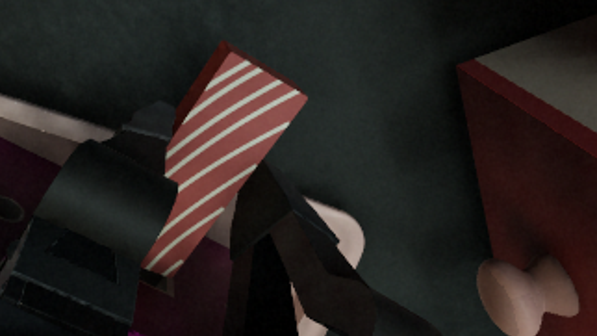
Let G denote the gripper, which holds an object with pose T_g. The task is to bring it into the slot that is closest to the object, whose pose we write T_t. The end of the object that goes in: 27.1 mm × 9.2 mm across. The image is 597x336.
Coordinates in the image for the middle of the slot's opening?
[128, 264]
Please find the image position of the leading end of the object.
[133, 256]
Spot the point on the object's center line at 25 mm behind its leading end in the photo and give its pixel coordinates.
[174, 197]
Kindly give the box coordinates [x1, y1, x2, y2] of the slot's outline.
[87, 237, 167, 292]
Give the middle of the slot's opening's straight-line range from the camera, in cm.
19.5 cm
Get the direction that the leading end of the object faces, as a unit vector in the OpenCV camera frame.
[-0.52, 0.77, 0.36]
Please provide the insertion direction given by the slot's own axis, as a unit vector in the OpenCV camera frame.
[-0.51, 0.79, 0.35]
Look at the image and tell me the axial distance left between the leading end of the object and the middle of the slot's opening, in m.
0.0030
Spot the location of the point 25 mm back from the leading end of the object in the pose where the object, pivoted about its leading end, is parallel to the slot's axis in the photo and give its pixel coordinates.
[173, 196]
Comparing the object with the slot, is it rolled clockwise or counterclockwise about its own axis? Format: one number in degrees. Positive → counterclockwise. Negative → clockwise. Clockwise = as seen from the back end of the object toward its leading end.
9
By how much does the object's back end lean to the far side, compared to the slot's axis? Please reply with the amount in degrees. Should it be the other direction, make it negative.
0
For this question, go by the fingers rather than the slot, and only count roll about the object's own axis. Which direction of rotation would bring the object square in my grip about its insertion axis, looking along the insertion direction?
Clockwise
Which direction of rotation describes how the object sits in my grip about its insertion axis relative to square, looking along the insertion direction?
Counterclockwise
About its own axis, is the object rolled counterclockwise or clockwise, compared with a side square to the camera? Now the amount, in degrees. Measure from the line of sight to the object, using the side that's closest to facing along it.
28° counterclockwise
